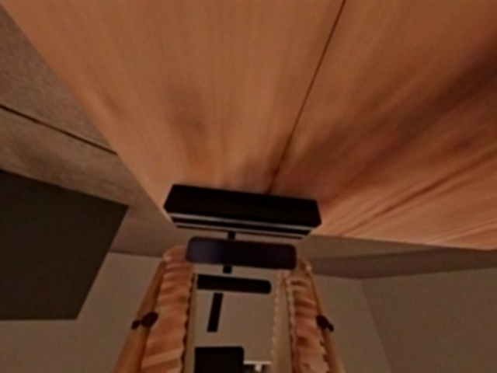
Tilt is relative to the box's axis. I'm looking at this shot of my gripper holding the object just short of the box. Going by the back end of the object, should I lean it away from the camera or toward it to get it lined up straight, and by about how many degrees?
Toward the camera, 15°

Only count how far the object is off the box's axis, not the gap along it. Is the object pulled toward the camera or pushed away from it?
pulled
